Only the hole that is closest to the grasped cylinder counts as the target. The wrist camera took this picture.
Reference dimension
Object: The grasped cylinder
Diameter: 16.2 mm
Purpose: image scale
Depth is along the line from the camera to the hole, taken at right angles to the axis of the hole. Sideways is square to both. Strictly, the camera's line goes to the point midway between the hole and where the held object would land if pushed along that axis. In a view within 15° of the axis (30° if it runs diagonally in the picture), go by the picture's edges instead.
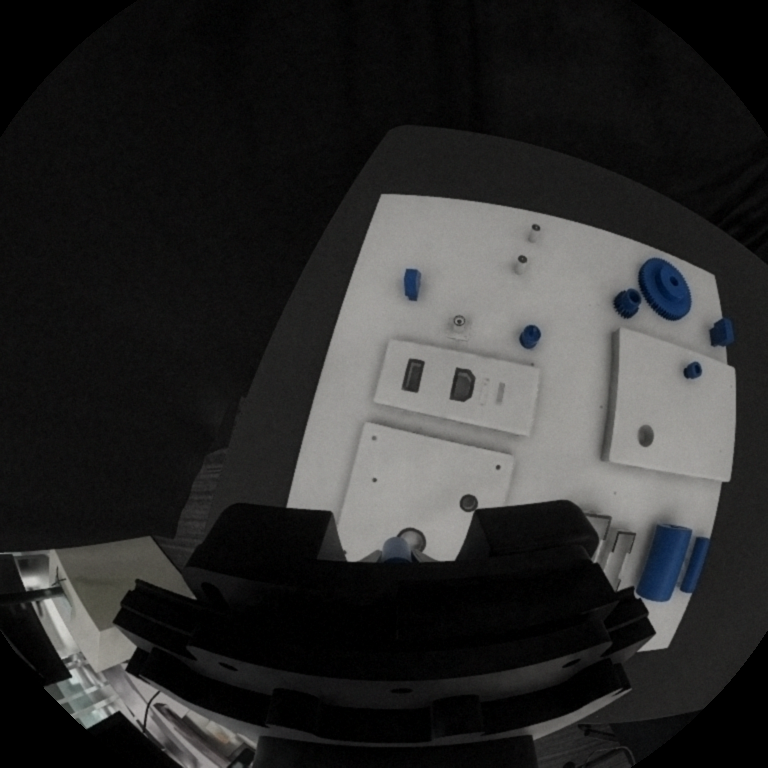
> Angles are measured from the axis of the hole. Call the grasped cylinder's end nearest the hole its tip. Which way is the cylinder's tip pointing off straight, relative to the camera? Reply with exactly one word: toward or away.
away
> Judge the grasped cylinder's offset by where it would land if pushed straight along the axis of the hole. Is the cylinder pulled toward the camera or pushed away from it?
pulled
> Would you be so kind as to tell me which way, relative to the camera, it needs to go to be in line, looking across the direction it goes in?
Away from the camera
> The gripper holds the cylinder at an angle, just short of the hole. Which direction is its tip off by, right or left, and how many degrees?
Left, 7 degrees
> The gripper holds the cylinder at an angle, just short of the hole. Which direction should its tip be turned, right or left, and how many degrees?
Right, 7 degrees
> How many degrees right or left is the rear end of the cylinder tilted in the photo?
7° right.
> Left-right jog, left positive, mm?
-7 mm
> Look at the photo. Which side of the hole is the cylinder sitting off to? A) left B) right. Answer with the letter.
A
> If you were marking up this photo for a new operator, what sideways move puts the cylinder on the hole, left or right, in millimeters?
Right, 7 mm
